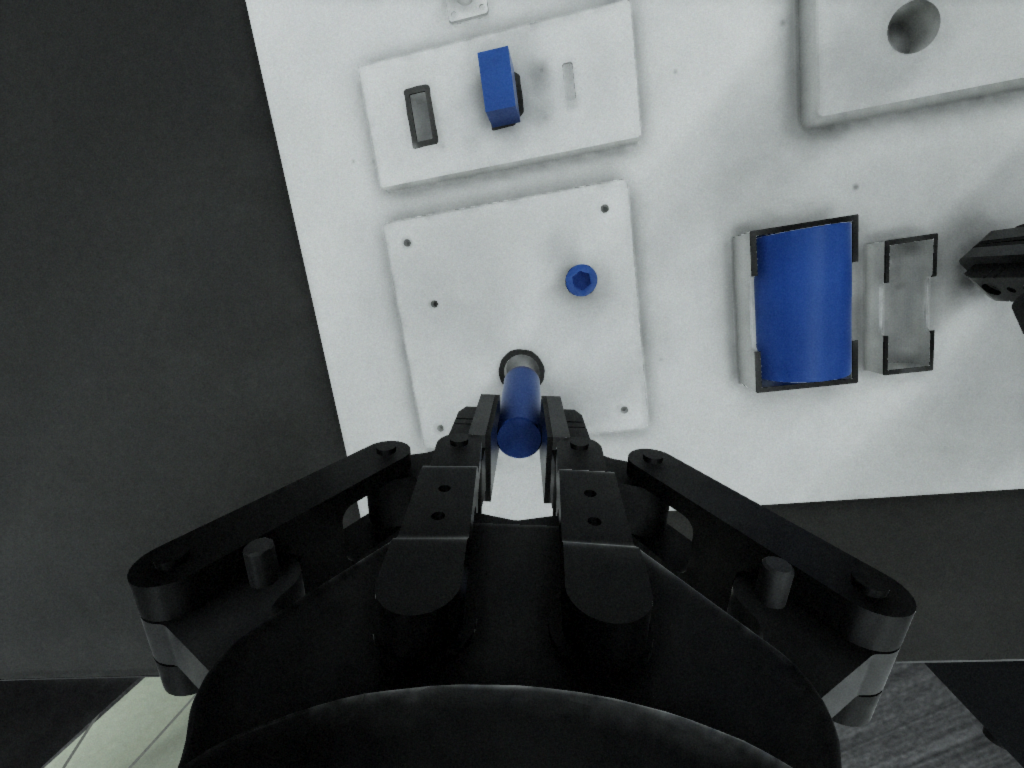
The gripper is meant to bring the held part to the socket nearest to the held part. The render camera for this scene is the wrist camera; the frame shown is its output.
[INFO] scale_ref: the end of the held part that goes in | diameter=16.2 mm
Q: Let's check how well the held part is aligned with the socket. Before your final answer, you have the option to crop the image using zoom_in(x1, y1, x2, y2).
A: zoom_in(460, 340, 580, 460)
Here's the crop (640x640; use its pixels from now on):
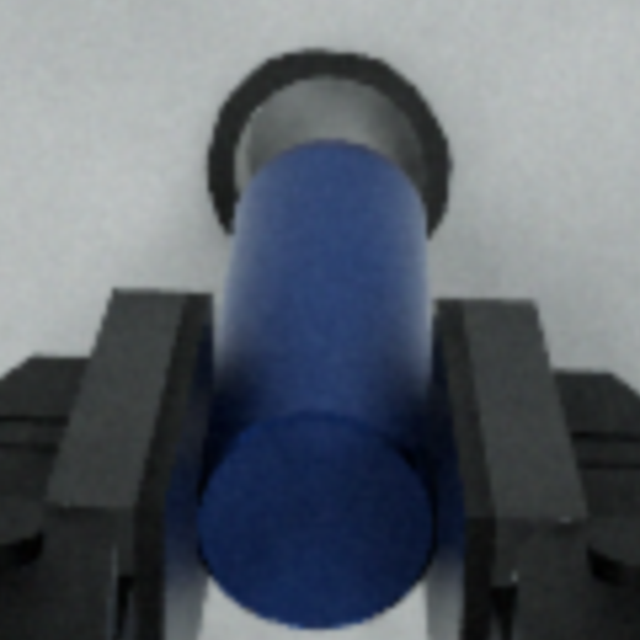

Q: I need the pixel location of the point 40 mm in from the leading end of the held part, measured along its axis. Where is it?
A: [318, 450]

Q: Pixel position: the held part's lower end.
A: [330, 227]

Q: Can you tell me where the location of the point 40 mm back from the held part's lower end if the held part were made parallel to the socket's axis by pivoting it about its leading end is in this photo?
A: [262, 346]

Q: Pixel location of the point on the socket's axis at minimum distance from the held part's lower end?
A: [311, 199]

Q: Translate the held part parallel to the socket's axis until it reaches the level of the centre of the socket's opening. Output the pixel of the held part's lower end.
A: [346, 199]

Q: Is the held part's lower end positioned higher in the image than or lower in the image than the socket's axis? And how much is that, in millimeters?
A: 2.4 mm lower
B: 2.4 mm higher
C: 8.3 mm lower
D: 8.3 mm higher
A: A

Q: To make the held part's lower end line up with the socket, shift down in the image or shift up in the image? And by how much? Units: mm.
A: up, 2.4 mm

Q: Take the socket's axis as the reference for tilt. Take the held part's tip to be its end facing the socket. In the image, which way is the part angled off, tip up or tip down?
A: Tip up

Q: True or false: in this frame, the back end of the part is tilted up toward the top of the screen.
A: False

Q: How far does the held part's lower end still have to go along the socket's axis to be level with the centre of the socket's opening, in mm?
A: Unclear from nearly end-on: about 0 to 19 mm. A side view would settle it.

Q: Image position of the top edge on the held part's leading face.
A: [330, 137]

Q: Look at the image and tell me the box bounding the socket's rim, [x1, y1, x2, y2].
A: [233, 78, 423, 266]

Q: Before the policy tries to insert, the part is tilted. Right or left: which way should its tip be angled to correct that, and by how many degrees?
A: Right, 5 degrees

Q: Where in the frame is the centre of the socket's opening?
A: [329, 172]

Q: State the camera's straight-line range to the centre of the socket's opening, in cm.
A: 20.8 cm

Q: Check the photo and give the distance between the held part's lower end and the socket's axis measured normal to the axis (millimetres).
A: 2.9 mm
